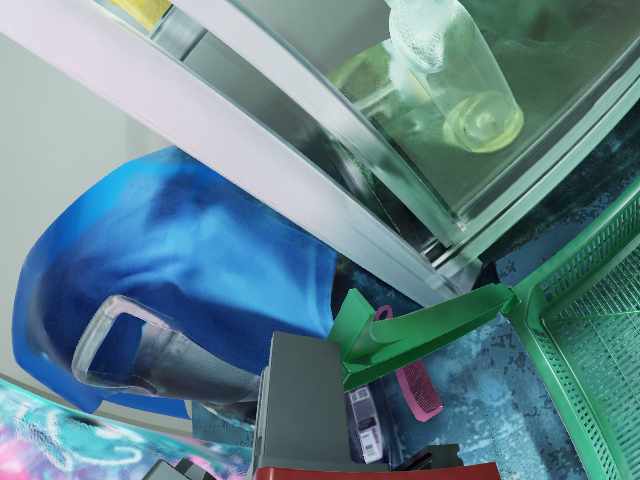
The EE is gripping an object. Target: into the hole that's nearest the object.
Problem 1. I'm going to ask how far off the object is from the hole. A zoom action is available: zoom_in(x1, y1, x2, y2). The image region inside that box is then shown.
zoom_in(430, 230, 530, 330)
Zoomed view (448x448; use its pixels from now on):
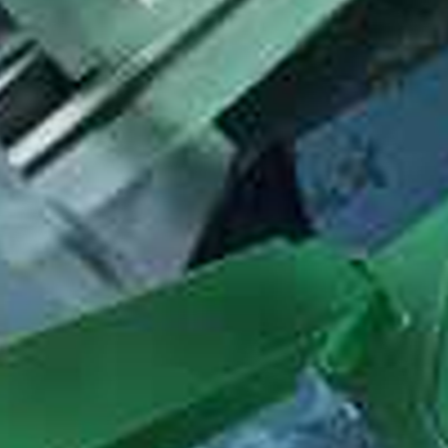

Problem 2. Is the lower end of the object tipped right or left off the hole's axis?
right

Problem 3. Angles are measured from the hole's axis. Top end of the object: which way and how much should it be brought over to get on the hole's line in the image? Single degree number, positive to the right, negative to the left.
19°

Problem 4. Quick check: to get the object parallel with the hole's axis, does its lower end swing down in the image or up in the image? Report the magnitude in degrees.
23° down

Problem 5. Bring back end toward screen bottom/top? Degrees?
Toward screen top, 23°

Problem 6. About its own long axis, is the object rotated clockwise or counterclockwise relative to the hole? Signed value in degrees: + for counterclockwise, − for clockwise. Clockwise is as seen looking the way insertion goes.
11

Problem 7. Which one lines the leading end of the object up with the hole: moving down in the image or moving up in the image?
up

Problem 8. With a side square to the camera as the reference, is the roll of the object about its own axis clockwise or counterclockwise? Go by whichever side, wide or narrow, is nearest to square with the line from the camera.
counterclockwise
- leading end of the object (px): (326, 293)
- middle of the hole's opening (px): (343, 315)
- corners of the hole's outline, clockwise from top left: (286, 306), (357, 254), (402, 323), (329, 376)
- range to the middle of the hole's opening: 31.3 cm
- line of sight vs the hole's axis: 22°
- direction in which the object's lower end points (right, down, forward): [0.82, -0.07, 0.56]
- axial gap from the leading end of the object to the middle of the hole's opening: 18.5 mm
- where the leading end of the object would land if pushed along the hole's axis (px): (347, 321)
